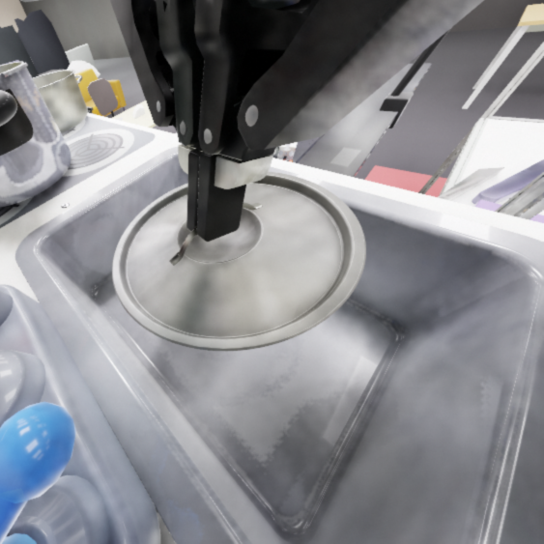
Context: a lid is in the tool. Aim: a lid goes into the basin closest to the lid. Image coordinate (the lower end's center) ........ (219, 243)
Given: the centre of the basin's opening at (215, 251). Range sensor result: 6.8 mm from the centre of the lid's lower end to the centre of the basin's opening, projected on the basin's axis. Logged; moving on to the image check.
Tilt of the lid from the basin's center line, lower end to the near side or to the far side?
Near side
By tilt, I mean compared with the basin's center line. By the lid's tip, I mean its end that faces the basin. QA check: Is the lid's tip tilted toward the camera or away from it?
The tip is tilted 2° toward the camera.
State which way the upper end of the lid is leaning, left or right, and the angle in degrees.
Left, 6 degrees
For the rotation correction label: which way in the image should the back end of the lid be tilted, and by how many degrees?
Right, 6°
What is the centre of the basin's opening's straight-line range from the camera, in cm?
12.9 cm
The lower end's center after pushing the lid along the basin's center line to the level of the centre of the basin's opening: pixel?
(219, 251)
